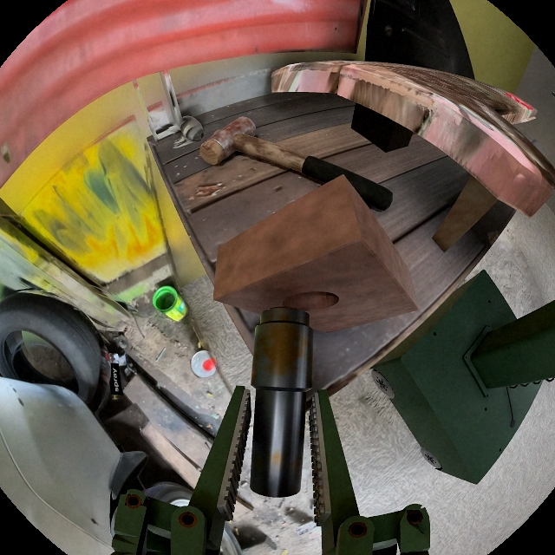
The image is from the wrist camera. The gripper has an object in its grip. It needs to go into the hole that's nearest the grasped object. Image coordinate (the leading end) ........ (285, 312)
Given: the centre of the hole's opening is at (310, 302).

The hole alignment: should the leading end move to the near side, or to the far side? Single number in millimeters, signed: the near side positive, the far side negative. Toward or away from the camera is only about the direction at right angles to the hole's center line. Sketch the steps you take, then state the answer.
Leading end at (285, 312), hole at (310, 302)
Gap along the axis ≈ 9.2 mm
Pushed straight in, it lands at (284, 298)
Its miss has a component of 5.9 px to the near side
Scale that way ≈ 0.54 px/mm
Offset = 5.9 / 0.54 = 10.9 mm
Answer: -10.9
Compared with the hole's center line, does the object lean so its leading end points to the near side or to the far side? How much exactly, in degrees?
Far side, 1°
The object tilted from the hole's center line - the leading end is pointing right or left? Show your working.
Leading end at (285, 312)
50 mm back along its center line: (280, 397)
If it were straight, that would be at (288, 397)
The difference has a component of 7.3 px left
At about 1.82 px/mm, that's 7.3 / 1.82 = 4.0 mm
Its rear end leans asin(4.0 / 50) = 5° that way, so its leading end points right
Answer: Right
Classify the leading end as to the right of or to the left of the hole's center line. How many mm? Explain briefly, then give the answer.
Leading end at (285, 312), hole at (310, 302)
Gap along the axis ≈ 9.2 mm
Pushed straight in, it lands at (284, 298)
Its miss has a component of 25.9 px left
Scale that way ≈ 1.59 px/mm
Offset = 25.9 / 1.59 = 16.3 mm
Answer: Left, 16.3 mm
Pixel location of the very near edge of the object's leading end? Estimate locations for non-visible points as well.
(283, 304)
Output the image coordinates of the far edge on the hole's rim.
(310, 310)
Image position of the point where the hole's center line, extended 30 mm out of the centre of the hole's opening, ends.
(314, 348)
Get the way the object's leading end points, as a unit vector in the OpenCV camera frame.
[0.06, -0.90, 0.44]
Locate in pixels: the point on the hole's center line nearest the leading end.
(312, 315)
